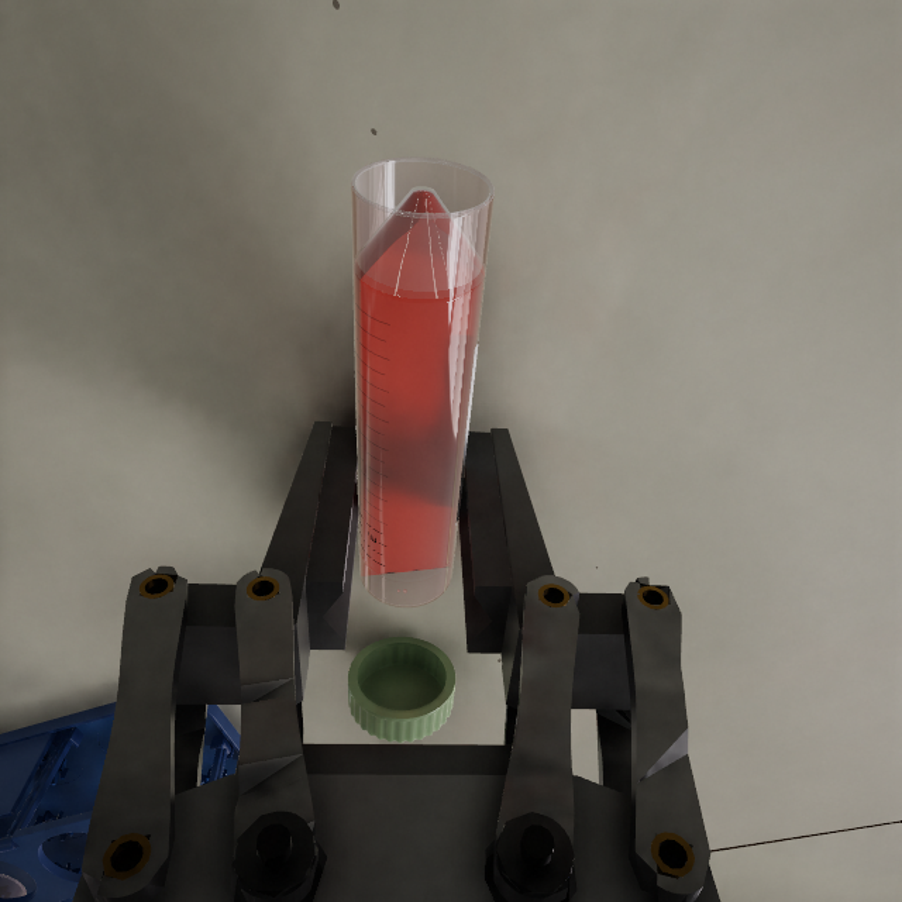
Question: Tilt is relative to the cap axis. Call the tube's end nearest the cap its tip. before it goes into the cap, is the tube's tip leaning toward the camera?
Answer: no
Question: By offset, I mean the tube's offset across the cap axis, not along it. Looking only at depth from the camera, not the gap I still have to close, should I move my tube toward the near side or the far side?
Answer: Toward the near side.
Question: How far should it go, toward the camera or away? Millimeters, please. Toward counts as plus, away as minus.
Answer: +4.0 mm
